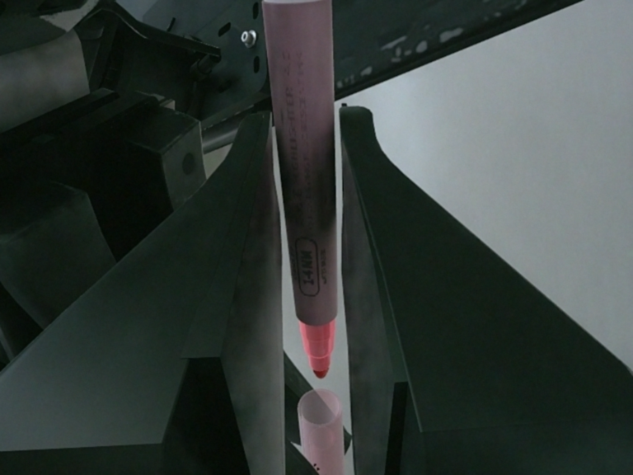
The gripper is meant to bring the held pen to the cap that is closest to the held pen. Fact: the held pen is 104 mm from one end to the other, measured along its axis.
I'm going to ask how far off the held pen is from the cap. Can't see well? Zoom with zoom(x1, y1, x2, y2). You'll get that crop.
zoom(240, 310, 380, 450)
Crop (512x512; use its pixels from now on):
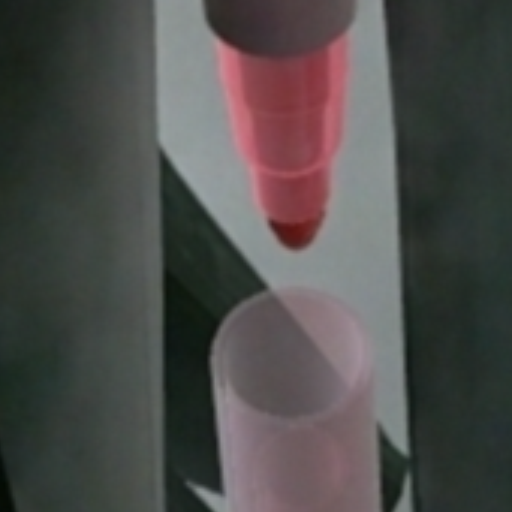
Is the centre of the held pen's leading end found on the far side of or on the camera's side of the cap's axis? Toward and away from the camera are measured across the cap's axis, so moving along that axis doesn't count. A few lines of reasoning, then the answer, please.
Leading end at [294, 247], cap at [292, 354]
Gap along the axis ≈ 2.9 mm
Pushed straight in, it lands at [296, 269]
Its miss has a component of 84.0 px away from the camera
Scale that way ≈ 10.74 px/mm
Offset = 84.0 / 10.74 = 7.8 mm
Answer: Far side
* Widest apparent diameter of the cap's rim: 138 px
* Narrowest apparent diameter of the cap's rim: 121 px
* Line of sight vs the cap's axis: 35°
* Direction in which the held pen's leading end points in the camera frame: [0.05, 0.83, 0.56]
